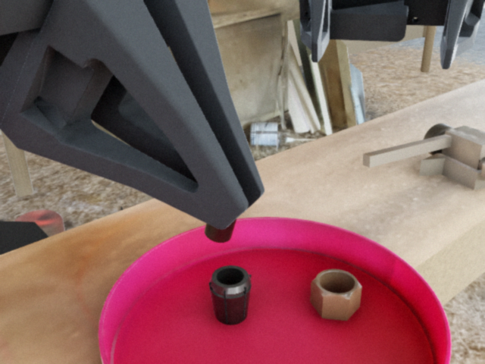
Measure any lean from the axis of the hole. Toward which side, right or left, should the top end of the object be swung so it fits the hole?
left
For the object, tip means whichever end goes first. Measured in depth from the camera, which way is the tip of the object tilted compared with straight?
Away from the camera
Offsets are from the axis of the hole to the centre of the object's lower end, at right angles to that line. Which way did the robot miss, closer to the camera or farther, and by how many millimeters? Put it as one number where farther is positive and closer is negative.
-3.7 mm
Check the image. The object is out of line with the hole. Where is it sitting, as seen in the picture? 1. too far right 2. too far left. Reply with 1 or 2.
2
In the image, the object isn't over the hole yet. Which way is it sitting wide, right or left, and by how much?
Left, 3.8 mm
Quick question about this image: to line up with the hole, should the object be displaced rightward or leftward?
It should be displaced rightward.
